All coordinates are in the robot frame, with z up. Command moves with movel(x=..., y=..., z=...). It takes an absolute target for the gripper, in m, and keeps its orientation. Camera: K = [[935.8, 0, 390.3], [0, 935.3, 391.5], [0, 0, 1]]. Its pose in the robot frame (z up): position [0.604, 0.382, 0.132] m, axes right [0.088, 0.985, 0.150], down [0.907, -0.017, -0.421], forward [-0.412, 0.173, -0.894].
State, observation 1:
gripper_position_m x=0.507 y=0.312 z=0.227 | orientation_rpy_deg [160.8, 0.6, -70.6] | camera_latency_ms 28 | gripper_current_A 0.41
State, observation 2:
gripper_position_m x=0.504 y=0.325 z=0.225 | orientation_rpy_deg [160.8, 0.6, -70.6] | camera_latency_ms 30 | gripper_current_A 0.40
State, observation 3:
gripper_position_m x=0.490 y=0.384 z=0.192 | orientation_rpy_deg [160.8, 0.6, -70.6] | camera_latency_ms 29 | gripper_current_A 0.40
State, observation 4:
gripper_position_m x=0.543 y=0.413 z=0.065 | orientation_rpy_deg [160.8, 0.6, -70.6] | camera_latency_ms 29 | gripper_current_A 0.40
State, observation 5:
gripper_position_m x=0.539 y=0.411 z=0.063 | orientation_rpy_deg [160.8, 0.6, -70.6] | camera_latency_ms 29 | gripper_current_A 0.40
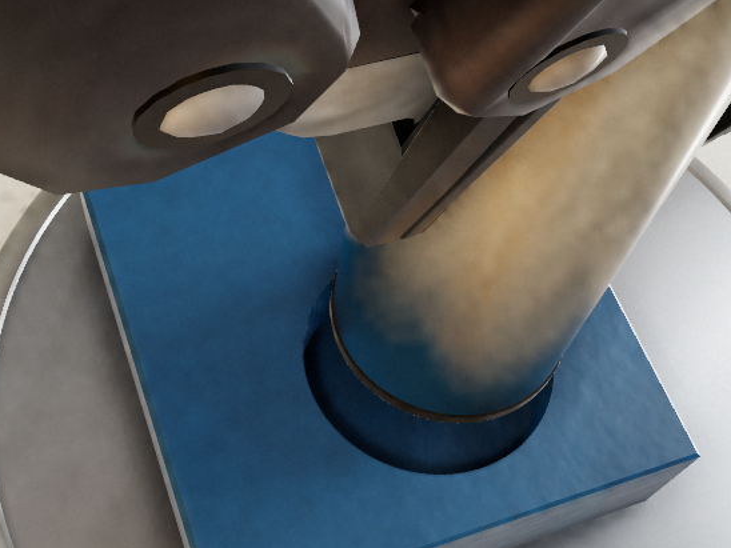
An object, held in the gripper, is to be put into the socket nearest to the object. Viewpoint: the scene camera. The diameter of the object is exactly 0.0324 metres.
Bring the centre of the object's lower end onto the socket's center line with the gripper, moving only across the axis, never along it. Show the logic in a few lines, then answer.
Now at x=0.539 y=0.411 z=0.063
Move by x=0.005 y=-0.003 z=0.000
x: 0.539 + 0.005 = 0.544
y: 0.411 - 0.003 = 0.408
z: 0.063 + 0.000 = 0.063
Answer: movel(x=0.544, y=0.408, z=0.063)

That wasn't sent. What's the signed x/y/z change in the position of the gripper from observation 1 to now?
x=0.032 y=0.099 z=-0.164
